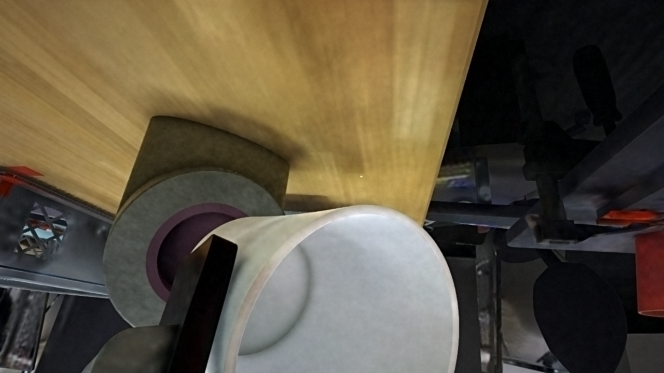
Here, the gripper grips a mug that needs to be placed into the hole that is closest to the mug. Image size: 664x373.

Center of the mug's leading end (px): [251, 286]
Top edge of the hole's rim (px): [206, 212]
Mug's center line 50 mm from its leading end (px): [303, 314]
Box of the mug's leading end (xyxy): [176, 217, 311, 359]
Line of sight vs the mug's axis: 23°
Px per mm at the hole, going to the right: 1.5
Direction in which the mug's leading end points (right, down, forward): [-0.55, 0.06, 0.84]
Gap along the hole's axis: 97 mm
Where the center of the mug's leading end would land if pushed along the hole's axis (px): [213, 234]
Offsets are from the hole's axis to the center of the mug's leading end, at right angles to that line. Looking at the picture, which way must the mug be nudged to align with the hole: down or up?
Down
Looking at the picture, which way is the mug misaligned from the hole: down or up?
Up
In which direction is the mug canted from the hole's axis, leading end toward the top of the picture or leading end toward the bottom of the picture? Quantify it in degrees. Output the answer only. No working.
Down, 10°
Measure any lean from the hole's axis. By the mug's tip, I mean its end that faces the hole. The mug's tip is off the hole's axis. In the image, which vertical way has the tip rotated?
Down
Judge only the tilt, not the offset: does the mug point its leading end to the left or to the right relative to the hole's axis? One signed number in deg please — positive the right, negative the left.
-5
